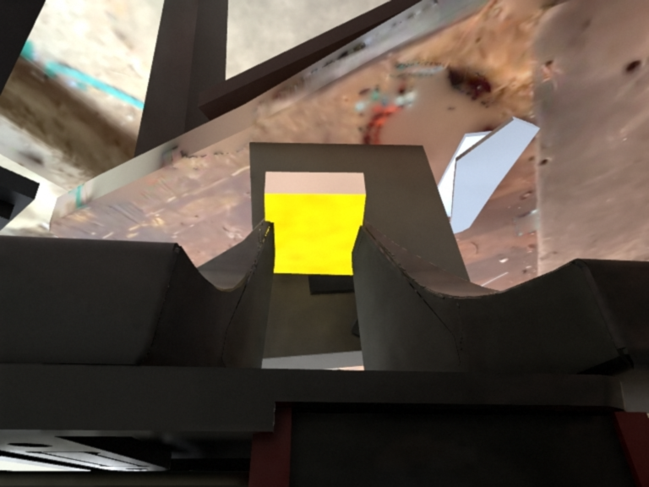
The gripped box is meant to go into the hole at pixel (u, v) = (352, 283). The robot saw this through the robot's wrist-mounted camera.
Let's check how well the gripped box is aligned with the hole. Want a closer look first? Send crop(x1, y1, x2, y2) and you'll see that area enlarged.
crop(80, 40, 420, 380)
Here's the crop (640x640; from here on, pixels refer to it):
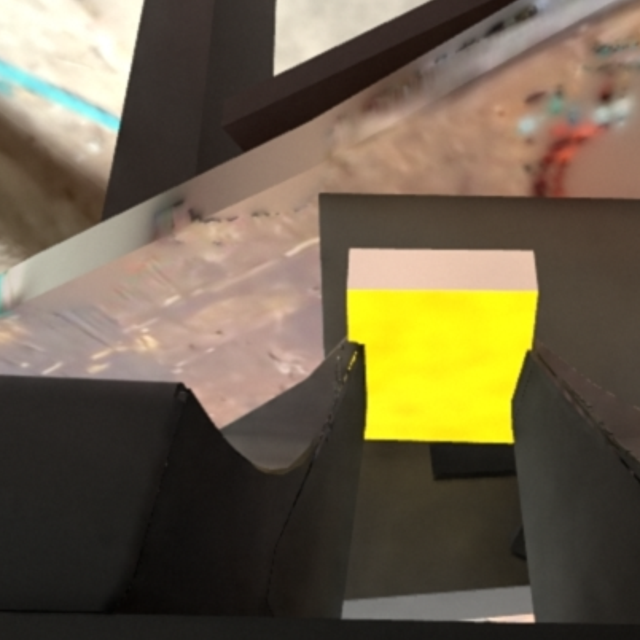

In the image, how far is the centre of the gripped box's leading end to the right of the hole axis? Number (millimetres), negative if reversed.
-19

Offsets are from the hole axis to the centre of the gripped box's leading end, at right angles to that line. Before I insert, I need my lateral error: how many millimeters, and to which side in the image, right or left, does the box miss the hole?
19 mm, left

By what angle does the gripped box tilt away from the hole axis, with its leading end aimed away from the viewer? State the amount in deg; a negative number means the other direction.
0

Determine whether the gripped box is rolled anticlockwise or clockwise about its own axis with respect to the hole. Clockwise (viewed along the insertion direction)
clockwise

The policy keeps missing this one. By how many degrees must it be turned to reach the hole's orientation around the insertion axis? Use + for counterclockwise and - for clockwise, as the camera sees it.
5°

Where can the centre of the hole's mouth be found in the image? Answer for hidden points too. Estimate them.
[512, 458]

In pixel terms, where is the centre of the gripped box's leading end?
[436, 423]

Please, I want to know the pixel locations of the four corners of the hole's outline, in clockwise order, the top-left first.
[429, 443], [586, 436], [594, 472], [433, 480]

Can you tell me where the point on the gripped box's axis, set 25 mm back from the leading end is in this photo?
[448, 361]

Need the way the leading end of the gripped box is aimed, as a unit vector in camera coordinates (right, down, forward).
[-0.13, 0.53, 0.84]

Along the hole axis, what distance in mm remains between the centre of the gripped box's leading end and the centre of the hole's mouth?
9 mm

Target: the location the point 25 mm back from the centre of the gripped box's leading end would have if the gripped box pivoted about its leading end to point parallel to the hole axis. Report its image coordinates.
[451, 360]

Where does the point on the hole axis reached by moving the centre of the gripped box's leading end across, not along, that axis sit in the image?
[520, 440]

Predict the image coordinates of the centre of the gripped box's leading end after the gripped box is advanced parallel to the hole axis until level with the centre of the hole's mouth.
[431, 441]
